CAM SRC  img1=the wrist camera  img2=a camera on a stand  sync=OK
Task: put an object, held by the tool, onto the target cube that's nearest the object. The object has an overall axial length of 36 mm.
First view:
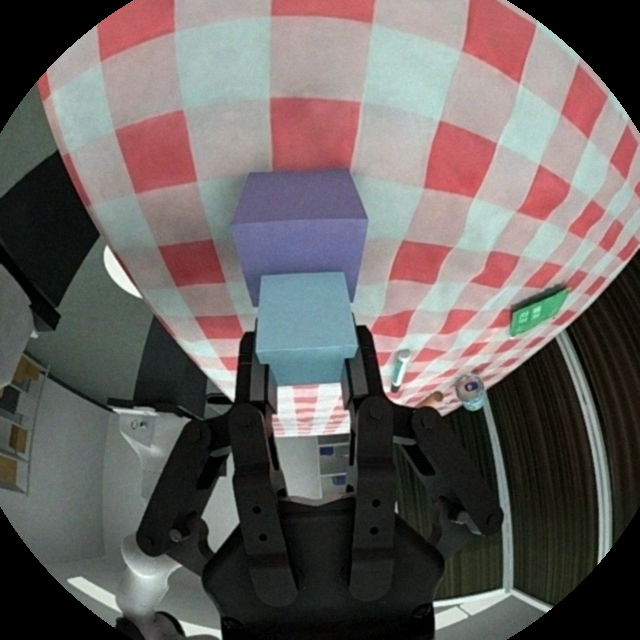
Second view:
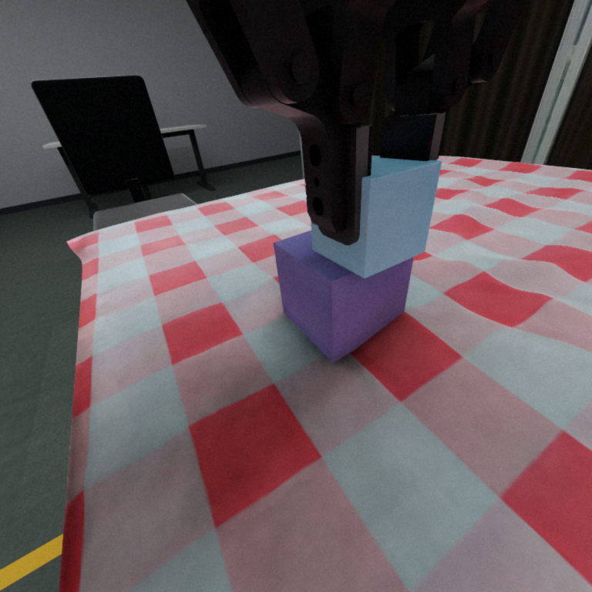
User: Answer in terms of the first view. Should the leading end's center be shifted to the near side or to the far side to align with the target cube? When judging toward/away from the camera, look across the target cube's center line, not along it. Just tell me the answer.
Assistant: near side

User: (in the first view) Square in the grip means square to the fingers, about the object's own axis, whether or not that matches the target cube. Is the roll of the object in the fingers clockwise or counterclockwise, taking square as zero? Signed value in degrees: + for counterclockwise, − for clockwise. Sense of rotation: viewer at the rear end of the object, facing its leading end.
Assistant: -1

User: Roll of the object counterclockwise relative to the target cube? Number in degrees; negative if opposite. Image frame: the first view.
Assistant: 0

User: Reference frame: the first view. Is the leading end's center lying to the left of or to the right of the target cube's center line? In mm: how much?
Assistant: right, 0.4 mm

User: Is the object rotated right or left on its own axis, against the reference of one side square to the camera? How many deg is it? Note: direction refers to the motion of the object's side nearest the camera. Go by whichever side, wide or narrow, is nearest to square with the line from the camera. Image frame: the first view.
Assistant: right, 1 degree

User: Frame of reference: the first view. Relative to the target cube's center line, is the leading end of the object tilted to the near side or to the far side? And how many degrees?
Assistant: far side, 1 degree

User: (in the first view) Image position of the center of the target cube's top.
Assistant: (301, 270)

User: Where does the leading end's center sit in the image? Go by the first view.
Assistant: (303, 299)

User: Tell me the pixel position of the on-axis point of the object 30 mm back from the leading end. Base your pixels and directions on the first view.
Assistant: (307, 356)

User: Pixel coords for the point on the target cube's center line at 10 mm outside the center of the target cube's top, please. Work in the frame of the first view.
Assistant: (302, 287)

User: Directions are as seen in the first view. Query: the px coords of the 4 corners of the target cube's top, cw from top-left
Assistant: (228, 225), (370, 219), (353, 303), (252, 308)

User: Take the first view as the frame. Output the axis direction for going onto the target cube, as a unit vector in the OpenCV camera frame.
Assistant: [-0.07, -0.83, 0.55]

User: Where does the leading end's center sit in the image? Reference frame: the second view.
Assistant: (366, 251)

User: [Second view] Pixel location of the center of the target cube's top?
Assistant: (340, 243)

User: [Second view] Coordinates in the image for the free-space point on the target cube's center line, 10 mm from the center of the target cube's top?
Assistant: (340, 223)

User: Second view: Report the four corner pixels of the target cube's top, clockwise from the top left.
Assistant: (272, 242), (346, 217), (417, 243), (331, 281)

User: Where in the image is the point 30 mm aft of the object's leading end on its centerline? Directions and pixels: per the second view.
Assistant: (369, 180)

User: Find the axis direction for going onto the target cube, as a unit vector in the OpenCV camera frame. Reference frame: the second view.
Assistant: [0.09, 0.82, 0.57]

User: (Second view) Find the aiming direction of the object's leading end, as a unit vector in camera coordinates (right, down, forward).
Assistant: [0.09, 0.83, 0.56]

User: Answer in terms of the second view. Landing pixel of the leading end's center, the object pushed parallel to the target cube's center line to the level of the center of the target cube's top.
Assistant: (365, 254)

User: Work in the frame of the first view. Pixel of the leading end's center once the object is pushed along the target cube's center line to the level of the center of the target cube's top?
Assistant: (303, 296)
